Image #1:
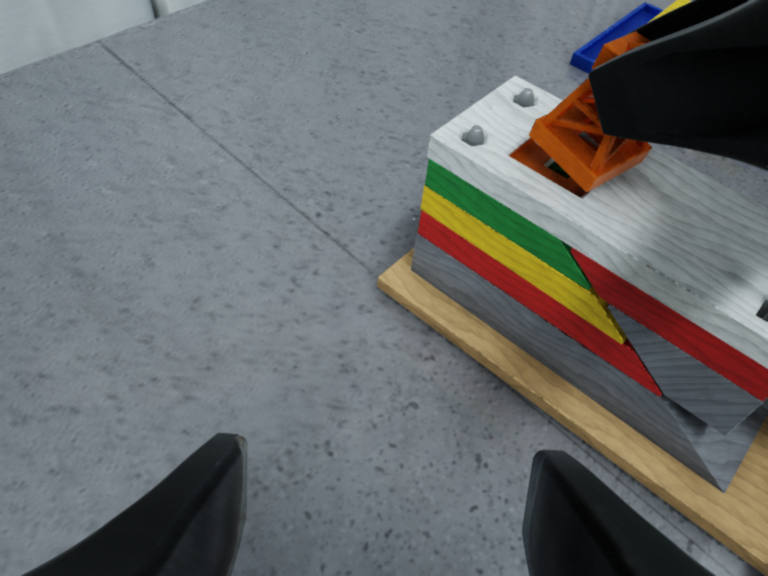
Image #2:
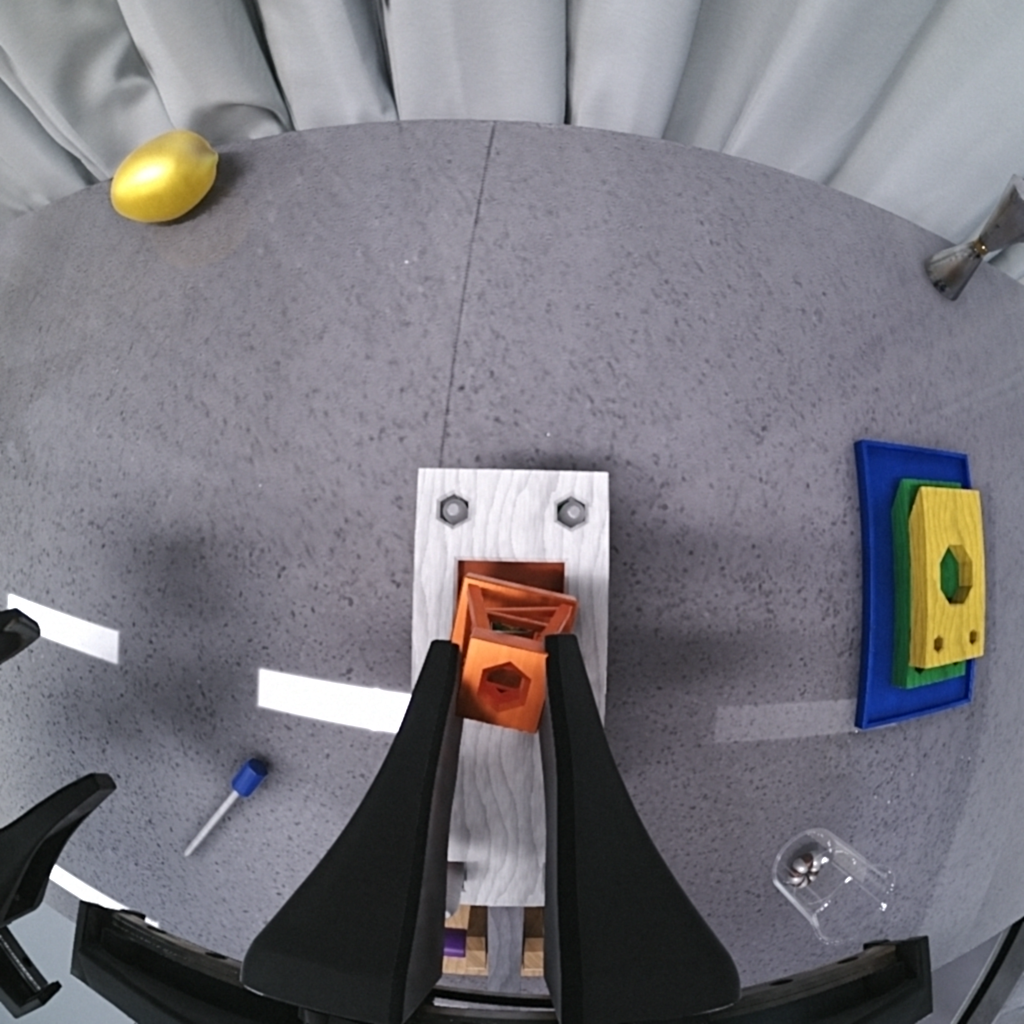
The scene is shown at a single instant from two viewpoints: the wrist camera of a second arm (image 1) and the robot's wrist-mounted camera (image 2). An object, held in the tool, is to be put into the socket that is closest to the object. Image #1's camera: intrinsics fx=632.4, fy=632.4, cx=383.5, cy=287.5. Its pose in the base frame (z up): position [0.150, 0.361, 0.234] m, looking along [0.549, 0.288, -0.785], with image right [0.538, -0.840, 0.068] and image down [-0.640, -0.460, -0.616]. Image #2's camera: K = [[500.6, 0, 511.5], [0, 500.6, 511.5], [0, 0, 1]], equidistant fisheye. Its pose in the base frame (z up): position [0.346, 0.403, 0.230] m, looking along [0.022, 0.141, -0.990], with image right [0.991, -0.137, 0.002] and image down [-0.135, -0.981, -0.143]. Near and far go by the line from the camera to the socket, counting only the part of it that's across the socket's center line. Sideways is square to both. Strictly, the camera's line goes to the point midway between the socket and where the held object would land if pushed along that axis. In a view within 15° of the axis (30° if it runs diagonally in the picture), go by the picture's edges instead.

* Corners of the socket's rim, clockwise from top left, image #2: (455,557), (567,560), (565,671), (452,668)
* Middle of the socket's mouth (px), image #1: (566,154)
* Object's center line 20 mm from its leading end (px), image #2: (507,657)

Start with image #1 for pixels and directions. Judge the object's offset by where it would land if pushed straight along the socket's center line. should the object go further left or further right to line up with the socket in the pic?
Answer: further left

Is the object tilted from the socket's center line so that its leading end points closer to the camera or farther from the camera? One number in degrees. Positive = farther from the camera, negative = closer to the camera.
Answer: 3
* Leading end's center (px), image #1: (584,149)
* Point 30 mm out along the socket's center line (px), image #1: (593,82)
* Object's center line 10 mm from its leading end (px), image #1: (597,128)

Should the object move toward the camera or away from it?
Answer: away

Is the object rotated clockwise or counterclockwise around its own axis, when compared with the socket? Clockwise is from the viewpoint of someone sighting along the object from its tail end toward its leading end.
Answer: Clockwise

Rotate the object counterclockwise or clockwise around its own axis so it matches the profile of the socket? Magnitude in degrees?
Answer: 12° counterclockwise
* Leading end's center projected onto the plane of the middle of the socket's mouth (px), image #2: (509,635)

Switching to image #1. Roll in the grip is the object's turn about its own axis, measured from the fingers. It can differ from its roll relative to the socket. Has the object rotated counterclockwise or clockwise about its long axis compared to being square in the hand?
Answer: Clockwise

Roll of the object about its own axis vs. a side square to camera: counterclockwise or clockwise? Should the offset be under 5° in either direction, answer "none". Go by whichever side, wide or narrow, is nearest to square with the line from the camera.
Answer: Clockwise
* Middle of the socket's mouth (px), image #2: (510,615)
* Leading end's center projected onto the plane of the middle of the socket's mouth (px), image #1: (579,162)
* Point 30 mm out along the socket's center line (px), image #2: (510,623)

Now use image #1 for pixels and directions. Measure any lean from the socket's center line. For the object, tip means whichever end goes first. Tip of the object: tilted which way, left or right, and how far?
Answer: 7° to the left
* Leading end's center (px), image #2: (509,637)
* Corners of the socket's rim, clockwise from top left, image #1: (505,153), (553,115), (626,155), (581,197)

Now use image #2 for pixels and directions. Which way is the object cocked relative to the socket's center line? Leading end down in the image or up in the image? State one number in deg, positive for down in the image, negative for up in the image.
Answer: -8

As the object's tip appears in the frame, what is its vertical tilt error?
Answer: Tip tilted up
